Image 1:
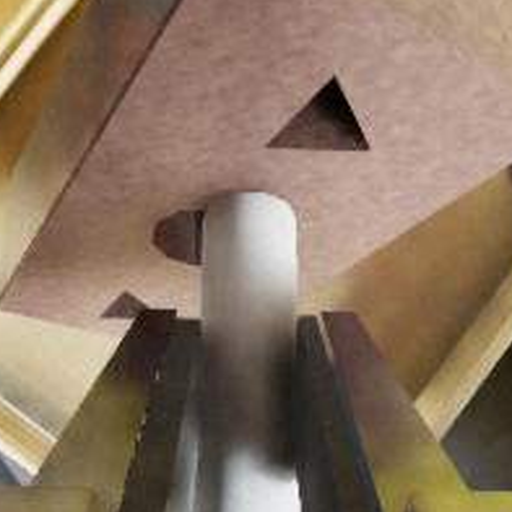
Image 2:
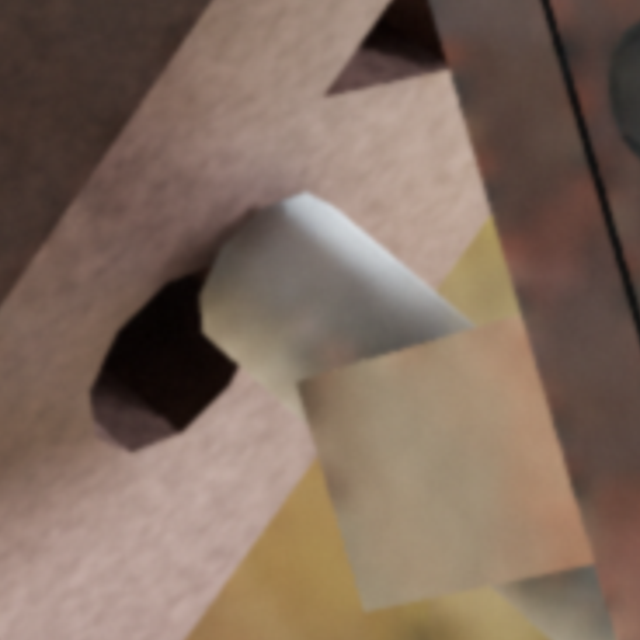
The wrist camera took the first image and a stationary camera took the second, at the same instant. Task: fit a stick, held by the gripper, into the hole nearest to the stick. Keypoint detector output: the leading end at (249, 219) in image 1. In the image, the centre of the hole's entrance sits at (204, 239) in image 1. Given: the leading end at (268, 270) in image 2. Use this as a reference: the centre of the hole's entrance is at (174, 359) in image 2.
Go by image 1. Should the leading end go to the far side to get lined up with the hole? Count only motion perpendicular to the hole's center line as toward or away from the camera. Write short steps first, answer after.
Image 1: leading end at (249, 219), hole at (204, 239)
Image 2: leading end at (268, 270), hole at (174, 359)
Let g be the gap along the axis, d the offset away from image 1's camera, and s the offset to the right in image 1
s ≈ 6.1 mm
In image 1 it looks -2.8 mm out along the axis: 0.85 g + 0.53 d - 0.02 s = -2.8
In image 2 it looks -8.7 mm across the axis (down is positive): 0.77 d - 0.63 s = -8.7
Solving: g = 0.8 mm, d = -6.3 mm
Answer: Yes
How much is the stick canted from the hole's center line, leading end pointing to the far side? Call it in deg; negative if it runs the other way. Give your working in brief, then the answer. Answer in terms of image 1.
If it were straight, the stick would be seen about 56° from end-on
It's seen about 57° from end-on
Its tail end leans 57 - 56 = 1° to the far side, so its leading end points to the near side
Answer: -1
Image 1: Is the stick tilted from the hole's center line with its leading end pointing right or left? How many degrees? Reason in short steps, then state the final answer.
Leading end at (249, 219)
30 mm back along its center line: (246, 440)
If it were straight, that would be at (251, 439)
The difference has a component of 4.8 px left
At about 8.44 px/mm, that's 4.8 / 8.44 = 0.6 mm
Its tail end leans asin(0.6 / 30) = 1° that way, so its leading end points right
Answer: 1° right
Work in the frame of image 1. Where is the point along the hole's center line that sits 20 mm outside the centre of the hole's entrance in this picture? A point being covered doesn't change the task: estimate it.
(202, 372)
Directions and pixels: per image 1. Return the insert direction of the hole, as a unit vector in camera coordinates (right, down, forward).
[-0.01, -0.95, 0.31]
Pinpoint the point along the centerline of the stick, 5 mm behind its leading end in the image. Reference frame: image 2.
(316, 311)
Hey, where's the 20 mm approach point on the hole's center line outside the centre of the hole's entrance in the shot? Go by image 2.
(371, 524)
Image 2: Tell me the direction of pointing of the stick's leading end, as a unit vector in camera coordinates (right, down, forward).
[-0.62, -0.60, 0.51]
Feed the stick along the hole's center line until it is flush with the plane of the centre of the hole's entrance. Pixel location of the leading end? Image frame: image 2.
(262, 265)
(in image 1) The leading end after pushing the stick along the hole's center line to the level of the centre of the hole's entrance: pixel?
(249, 214)
